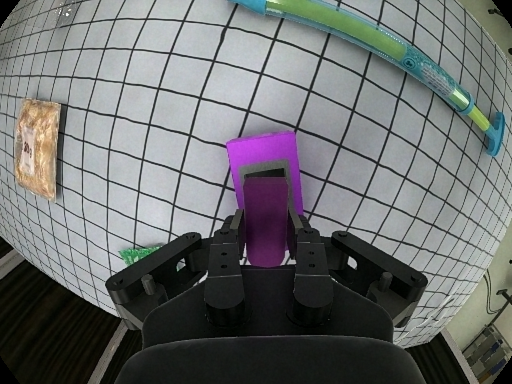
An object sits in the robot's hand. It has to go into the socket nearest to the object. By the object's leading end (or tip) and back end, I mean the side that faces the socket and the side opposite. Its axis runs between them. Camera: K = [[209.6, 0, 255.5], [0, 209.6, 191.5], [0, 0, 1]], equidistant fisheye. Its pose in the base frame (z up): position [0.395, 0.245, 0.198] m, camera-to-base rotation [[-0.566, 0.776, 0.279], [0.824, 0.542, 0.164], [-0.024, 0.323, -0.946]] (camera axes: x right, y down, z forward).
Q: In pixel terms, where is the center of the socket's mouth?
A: [270, 208]
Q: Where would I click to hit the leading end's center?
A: [265, 214]
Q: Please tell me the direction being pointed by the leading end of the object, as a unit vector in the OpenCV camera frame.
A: [0.03, -0.34, 0.94]
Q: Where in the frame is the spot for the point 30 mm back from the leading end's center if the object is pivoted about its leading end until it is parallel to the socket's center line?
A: [266, 233]
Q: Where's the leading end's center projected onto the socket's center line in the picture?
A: [270, 212]
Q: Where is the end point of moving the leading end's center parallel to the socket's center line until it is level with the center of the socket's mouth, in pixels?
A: [265, 211]
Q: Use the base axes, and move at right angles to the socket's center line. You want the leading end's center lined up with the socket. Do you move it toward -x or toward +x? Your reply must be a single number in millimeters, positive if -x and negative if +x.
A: 4.0
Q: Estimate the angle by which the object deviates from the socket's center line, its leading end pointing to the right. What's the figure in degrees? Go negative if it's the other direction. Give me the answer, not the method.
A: 1
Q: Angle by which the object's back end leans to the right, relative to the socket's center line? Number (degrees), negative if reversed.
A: -1
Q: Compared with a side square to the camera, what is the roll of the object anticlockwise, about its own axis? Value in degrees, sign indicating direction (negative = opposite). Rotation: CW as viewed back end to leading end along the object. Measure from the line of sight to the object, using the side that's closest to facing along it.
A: -1
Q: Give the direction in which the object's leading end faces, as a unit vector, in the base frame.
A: [-0.02, 0.00, -1.00]
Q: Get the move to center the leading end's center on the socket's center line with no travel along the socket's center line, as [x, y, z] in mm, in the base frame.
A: [-4.0, 2.0, 0.0]
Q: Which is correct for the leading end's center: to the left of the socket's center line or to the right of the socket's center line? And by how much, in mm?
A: Left, 4.1 mm
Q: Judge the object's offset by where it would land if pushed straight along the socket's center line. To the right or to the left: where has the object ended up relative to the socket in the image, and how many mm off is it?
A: To the left, 4.1 mm
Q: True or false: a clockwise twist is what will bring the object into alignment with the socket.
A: False
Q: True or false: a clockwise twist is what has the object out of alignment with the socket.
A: True
